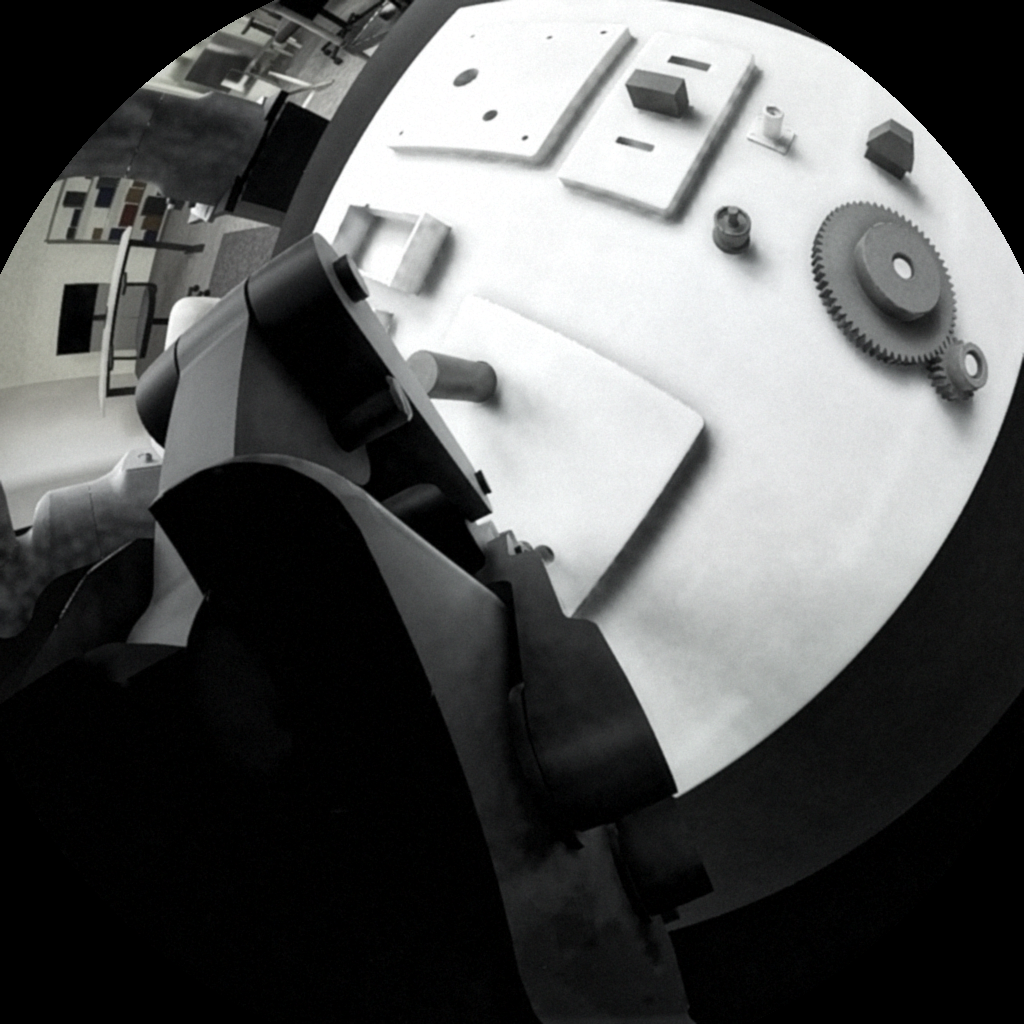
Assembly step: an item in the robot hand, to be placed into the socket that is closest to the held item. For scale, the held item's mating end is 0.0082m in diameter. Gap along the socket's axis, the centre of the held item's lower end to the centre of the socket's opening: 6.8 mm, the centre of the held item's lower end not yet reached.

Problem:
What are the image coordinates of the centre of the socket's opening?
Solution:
x=543, y=556
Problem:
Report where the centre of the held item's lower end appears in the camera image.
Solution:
x=523, y=550
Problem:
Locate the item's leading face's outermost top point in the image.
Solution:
x=523, y=539
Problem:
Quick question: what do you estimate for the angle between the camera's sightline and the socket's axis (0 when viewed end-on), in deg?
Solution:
29.1 degrees
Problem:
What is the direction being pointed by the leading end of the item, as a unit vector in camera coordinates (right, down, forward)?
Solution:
[0.30, -0.27, 0.92]
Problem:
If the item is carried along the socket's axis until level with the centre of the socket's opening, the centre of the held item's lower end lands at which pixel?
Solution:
x=530, y=545
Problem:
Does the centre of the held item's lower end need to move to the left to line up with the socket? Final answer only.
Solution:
No
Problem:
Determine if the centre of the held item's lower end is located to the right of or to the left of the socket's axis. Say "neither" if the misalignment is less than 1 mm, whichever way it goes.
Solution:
Left
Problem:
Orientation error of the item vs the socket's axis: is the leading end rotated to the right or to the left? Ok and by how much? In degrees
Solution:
Left, 9.8 degrees
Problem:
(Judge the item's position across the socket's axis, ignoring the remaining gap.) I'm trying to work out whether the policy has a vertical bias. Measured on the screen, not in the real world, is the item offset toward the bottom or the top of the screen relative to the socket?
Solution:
Top
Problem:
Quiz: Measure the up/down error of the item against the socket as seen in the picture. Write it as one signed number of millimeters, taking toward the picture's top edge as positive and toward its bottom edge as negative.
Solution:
+3.7 mm
